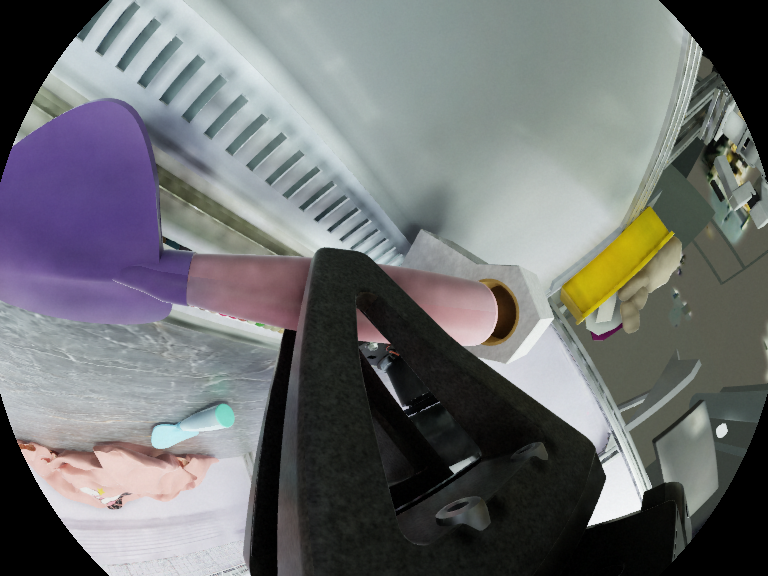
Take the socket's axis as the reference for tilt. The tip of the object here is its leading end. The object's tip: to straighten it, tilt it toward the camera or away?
Away, by 11°.

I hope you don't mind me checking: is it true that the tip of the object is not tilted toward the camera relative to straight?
No
